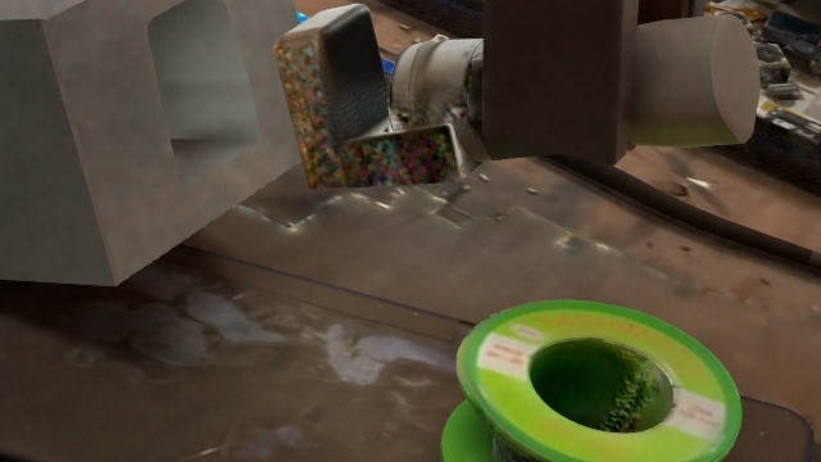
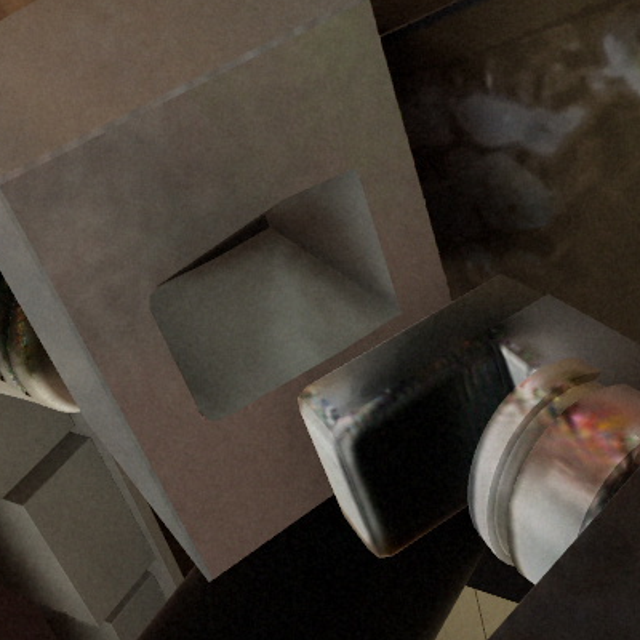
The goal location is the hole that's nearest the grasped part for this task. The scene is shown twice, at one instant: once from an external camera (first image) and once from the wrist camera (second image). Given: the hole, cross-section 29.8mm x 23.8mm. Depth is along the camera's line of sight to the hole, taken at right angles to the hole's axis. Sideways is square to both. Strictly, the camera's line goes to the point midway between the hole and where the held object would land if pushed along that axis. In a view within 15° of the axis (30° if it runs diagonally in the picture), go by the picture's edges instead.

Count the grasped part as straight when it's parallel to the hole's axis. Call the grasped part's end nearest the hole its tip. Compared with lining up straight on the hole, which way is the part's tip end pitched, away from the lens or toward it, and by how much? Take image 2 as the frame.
Away from the lens, 6°

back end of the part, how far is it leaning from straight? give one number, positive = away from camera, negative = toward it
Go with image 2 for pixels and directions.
-6°

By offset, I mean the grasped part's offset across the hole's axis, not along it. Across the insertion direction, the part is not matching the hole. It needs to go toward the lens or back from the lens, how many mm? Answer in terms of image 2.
Toward the lens, 3 mm.

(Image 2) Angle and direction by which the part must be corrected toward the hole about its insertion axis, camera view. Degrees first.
2° counterclockwise

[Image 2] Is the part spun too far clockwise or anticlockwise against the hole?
clockwise
